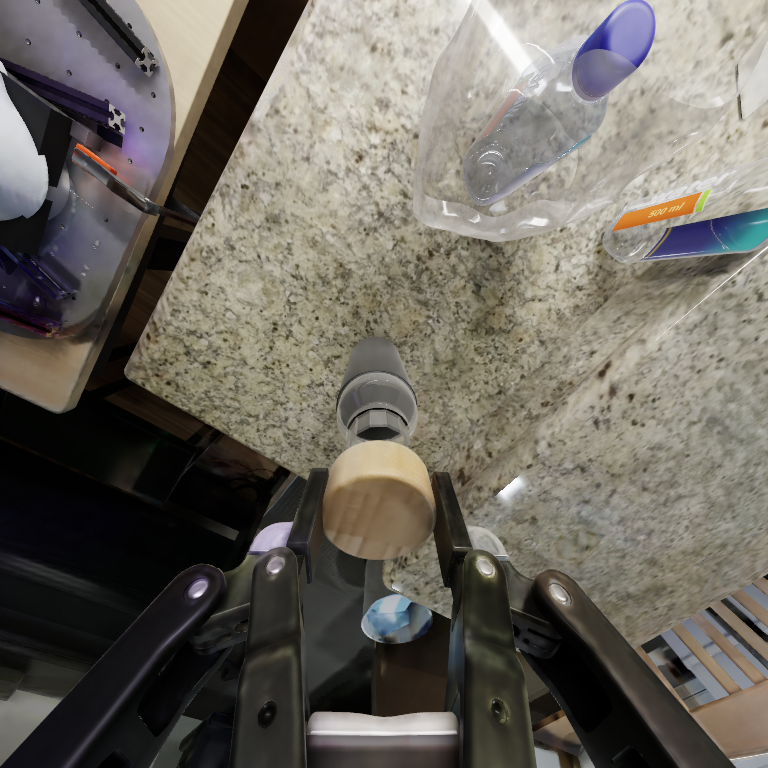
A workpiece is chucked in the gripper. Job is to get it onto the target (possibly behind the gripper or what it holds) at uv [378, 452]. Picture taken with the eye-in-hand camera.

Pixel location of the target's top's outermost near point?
(377, 423)
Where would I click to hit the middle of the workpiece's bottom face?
(378, 481)
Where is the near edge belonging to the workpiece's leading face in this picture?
(376, 439)
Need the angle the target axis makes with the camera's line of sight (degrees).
35
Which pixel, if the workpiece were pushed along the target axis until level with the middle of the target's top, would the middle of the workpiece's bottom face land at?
(377, 439)
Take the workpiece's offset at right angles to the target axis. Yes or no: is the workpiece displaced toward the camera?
Yes
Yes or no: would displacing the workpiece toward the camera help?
No
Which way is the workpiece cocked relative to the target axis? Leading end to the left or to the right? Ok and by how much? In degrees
1° right
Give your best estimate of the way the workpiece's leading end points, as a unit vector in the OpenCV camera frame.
[-0.02, -0.37, 0.93]
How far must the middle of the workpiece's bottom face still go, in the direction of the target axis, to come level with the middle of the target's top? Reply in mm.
38.5 mm
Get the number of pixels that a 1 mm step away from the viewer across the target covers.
1.3
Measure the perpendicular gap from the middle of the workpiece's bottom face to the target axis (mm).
10.4
